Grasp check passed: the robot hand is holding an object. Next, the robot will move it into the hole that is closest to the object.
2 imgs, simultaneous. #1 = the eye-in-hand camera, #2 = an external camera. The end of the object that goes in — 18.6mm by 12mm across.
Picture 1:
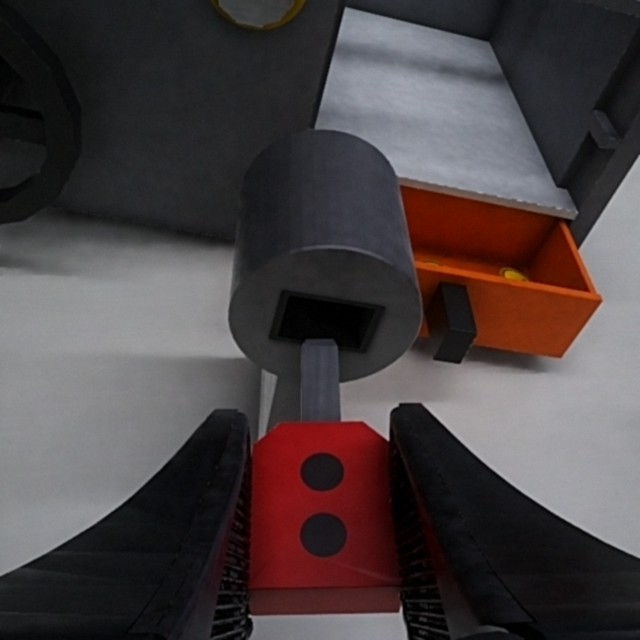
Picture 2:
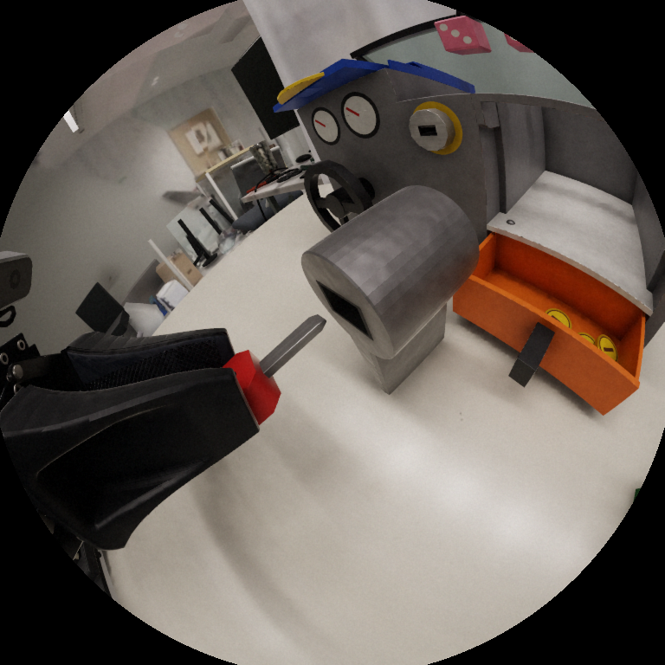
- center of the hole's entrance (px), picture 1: [325, 323]
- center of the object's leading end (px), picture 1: [319, 340]
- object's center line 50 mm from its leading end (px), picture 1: [323, 555]
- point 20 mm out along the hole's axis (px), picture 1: [328, 389]
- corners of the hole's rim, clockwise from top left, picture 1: [289, 295], [376, 309], [359, 348], [277, 336]
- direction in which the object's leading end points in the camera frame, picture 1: [-0.02, -0.73, 0.68]
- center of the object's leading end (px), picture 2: [322, 317]
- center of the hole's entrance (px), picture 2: [343, 309]
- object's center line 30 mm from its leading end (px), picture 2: [255, 378]
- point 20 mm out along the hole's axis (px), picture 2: [298, 348]
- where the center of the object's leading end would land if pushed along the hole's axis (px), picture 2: [338, 303]
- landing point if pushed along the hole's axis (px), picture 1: [318, 317]
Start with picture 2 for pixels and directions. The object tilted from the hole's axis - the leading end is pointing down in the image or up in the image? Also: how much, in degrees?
up, 1°
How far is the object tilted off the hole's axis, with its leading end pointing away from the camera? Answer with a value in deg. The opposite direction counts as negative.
-1
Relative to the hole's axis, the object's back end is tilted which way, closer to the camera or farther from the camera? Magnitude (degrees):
farther, 1°
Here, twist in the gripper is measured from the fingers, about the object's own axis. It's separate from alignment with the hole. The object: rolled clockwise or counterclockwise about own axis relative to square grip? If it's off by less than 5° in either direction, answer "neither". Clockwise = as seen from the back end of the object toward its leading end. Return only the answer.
neither
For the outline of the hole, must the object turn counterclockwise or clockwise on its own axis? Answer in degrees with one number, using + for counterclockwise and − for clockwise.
-14
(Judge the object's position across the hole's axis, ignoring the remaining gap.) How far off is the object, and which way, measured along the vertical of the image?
2.5 mm toward the top
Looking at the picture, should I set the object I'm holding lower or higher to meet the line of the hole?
lower
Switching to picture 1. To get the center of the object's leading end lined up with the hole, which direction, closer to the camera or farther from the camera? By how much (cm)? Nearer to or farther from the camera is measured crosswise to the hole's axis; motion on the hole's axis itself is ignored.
farther, 0.20 cm
